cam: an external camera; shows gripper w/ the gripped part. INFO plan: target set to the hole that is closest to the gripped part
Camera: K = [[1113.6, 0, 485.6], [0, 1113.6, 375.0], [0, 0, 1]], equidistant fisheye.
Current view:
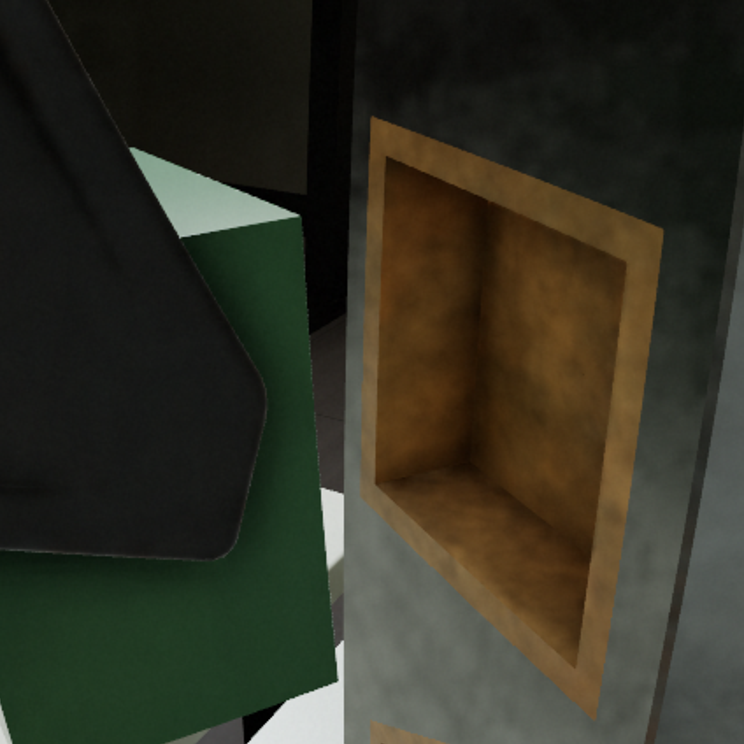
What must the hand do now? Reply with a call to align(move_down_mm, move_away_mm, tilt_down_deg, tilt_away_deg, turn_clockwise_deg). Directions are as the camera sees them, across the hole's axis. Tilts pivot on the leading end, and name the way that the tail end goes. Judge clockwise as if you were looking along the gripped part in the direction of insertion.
align(4.7, 1.3, -3, 0, 4)
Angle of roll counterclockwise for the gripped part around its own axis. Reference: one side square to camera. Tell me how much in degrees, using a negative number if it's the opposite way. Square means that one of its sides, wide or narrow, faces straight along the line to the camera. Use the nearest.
-23
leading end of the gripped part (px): (221, 390)
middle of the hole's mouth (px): (474, 396)
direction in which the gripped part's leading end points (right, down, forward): [0.82, -0.22, 0.52]
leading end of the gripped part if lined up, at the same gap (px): (226, 445)
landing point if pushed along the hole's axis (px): (472, 346)
